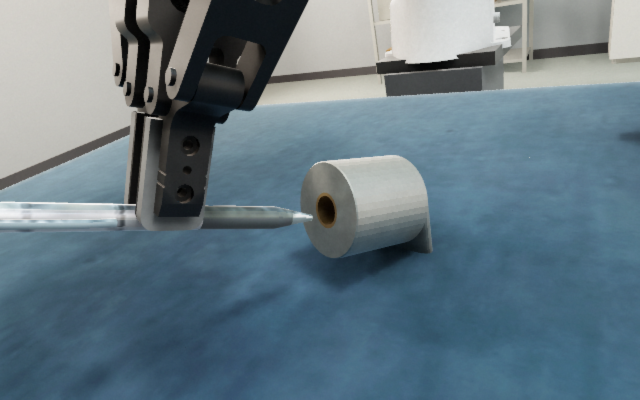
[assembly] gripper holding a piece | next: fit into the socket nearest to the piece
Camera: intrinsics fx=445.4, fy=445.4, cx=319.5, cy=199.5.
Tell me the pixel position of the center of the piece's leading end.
[311, 217]
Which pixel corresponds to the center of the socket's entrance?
[326, 210]
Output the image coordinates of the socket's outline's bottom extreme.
[328, 225]
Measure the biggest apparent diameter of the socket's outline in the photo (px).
30
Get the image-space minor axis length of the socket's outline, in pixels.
17
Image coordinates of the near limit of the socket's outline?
[334, 208]
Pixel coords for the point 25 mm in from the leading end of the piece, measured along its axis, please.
[264, 217]
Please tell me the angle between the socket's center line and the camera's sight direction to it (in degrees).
56
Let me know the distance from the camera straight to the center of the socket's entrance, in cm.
21.0 cm
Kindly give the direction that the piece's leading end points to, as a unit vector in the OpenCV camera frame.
[0.78, 0.03, 0.62]
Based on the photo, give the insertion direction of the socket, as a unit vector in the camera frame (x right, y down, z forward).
[0.82, -0.12, 0.56]
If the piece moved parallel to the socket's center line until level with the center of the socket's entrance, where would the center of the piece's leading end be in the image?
[326, 214]
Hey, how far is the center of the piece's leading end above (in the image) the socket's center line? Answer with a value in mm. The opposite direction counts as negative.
-2
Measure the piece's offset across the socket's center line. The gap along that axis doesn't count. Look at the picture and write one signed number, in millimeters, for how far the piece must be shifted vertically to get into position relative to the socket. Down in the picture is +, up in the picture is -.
-2 mm
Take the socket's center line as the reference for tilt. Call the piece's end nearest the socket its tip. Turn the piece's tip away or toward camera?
toward
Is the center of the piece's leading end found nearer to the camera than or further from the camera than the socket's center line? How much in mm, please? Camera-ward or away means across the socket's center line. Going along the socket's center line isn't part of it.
0 mm
